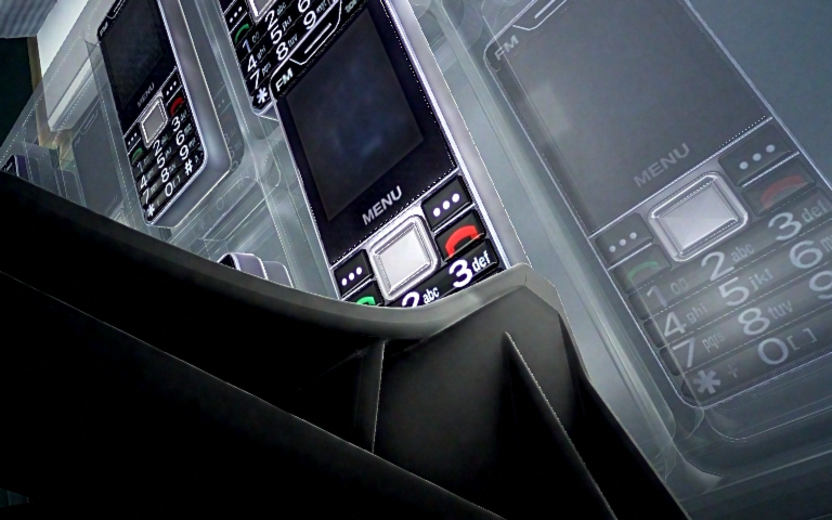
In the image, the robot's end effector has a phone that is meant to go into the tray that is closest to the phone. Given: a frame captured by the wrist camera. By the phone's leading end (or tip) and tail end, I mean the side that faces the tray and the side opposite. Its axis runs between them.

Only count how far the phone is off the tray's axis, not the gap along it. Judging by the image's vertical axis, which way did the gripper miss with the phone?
Up

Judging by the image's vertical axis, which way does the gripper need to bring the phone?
Down

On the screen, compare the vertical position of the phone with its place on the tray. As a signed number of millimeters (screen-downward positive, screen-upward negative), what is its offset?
-22.5 mm

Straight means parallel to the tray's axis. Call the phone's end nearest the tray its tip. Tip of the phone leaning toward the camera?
Yes

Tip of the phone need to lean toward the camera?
No

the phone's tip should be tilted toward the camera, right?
no
